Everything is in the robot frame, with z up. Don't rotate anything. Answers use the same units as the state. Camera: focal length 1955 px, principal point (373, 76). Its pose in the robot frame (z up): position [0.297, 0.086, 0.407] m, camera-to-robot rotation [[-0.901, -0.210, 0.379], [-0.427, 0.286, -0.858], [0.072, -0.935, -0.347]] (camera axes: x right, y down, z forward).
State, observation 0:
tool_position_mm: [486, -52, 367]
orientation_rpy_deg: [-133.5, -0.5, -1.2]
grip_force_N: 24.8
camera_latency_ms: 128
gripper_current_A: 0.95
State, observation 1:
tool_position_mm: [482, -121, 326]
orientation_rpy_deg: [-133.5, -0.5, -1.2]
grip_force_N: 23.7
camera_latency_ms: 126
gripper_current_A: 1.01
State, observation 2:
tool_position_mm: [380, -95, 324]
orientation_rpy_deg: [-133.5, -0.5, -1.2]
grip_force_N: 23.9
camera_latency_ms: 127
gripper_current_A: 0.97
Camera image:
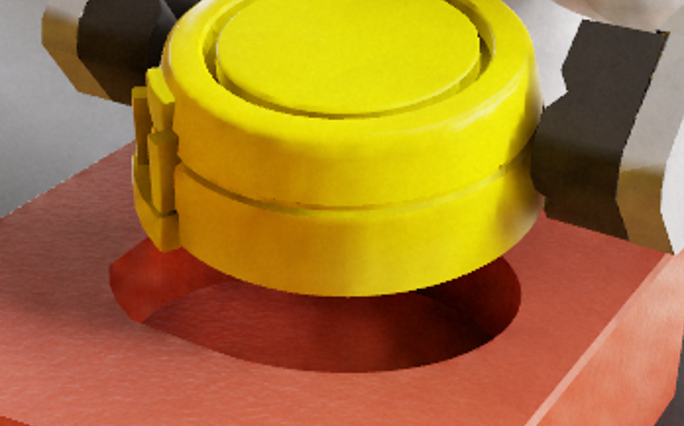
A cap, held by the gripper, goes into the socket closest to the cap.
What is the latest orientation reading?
[-133.5, -0.5, -1.2]
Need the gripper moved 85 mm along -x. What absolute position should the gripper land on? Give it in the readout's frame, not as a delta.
[295, -95, 324]
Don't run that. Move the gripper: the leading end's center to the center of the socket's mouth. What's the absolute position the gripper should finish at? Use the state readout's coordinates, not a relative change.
[382, -94, 312]
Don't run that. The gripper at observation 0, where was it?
[486, -52, 367]
